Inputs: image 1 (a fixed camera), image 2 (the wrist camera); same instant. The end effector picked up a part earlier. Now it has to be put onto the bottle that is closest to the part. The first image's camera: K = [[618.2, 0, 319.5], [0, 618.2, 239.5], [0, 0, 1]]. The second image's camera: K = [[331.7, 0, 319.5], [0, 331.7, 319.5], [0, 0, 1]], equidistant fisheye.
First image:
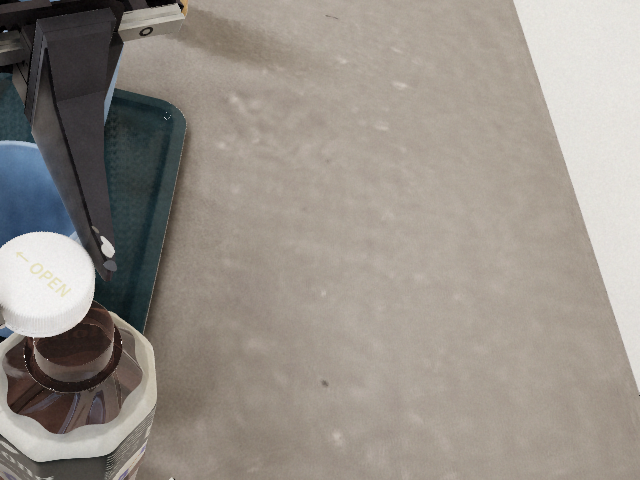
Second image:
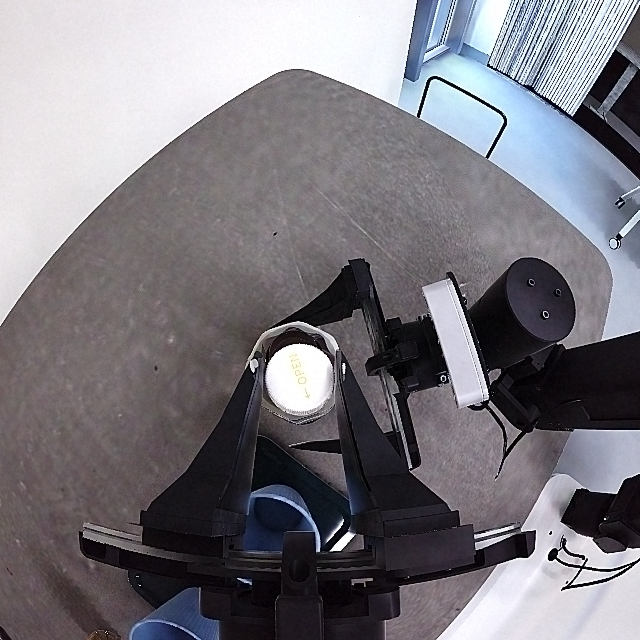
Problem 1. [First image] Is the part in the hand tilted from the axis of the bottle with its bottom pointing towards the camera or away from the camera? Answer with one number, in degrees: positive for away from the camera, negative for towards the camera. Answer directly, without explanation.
4
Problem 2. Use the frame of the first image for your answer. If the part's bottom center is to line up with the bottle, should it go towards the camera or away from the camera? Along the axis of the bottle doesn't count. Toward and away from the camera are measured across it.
Towards
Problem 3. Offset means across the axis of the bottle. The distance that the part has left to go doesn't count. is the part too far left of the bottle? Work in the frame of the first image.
yes
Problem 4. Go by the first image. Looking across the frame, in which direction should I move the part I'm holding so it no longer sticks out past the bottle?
To the right.
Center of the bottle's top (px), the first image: (74, 330)
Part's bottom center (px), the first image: (43, 294)
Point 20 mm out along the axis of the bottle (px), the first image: (74, 299)
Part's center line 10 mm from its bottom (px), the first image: (42, 279)
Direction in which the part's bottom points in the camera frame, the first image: [-0.34, 0.50, 0.79]
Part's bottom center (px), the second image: (300, 383)
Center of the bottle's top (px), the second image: (293, 354)
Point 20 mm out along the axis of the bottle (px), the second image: (291, 343)
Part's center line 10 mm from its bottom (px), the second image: (299, 379)
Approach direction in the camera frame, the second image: [-0.04, 0.32, 0.95]
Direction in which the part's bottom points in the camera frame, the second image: [-0.04, 0.39, 0.92]
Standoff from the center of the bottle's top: 2.9 mm
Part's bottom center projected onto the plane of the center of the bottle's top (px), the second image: (300, 384)
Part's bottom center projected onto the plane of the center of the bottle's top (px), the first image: (43, 298)
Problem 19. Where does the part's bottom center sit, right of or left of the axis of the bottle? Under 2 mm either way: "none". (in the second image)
Right
